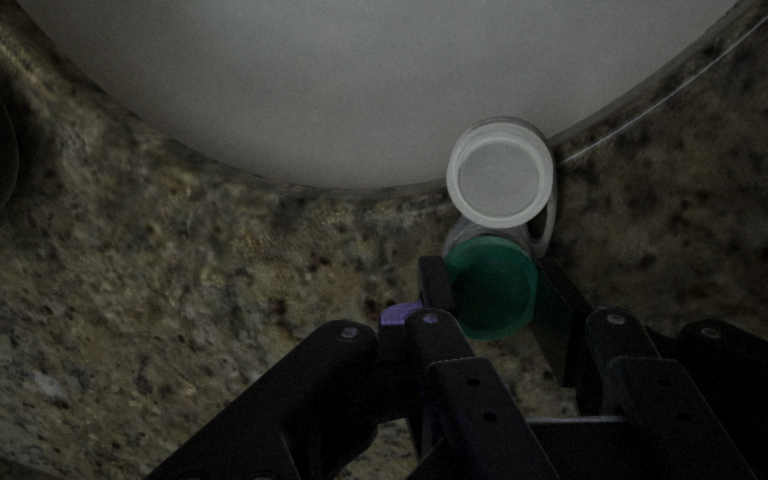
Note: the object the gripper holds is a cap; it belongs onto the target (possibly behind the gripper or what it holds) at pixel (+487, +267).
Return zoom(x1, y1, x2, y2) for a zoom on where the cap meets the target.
zoom(430, 190, 580, 340)
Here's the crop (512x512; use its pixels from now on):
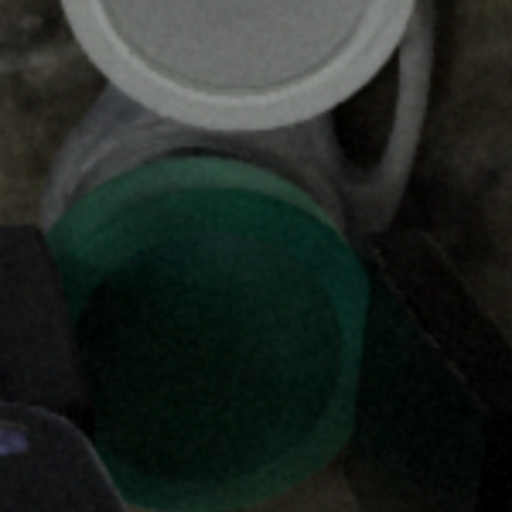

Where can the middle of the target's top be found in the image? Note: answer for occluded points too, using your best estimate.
[195, 264]

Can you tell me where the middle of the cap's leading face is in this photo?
[186, 317]

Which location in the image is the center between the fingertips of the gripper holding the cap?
[187, 319]

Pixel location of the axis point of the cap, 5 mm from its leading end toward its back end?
[196, 340]

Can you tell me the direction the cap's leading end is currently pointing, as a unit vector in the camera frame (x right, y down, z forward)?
[-0.01, -0.33, 0.94]

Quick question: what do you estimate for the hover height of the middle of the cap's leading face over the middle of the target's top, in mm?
10.3 mm

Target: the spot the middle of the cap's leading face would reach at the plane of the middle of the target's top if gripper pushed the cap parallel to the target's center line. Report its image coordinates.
[200, 261]

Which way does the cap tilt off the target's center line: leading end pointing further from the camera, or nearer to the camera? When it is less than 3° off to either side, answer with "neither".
Further

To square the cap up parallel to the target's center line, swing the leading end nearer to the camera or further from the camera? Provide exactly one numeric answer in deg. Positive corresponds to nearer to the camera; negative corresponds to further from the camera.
11

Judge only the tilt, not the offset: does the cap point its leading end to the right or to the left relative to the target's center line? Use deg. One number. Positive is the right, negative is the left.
-15

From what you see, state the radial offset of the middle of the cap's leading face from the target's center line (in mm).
0.6 mm
